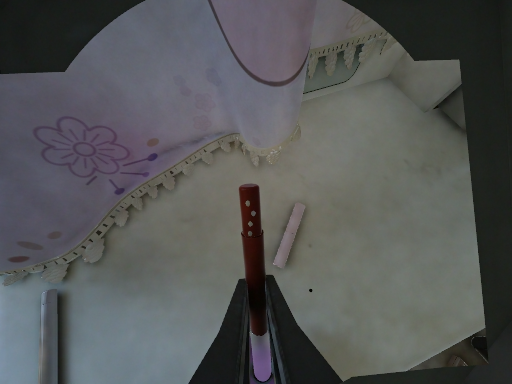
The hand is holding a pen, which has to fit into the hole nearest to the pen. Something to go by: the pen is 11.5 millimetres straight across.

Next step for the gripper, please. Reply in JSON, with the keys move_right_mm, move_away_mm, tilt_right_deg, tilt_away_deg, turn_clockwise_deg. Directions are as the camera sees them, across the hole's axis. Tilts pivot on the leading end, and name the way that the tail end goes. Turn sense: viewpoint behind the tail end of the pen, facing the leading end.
{"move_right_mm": -0.1, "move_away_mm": 3.1, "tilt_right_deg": -1, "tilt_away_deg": 6, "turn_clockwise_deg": 0}
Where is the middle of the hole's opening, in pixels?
[262, 368]
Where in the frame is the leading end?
[262, 370]
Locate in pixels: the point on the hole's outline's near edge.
[263, 382]
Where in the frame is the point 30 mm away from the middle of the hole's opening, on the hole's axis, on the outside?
[259, 333]
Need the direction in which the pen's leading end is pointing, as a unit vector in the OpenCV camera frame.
[0.06, 0.96, 0.28]
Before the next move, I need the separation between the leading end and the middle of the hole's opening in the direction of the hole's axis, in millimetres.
3.4 mm
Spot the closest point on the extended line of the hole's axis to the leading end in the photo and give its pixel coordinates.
[262, 365]
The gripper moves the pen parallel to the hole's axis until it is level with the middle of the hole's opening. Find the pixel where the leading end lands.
[263, 374]
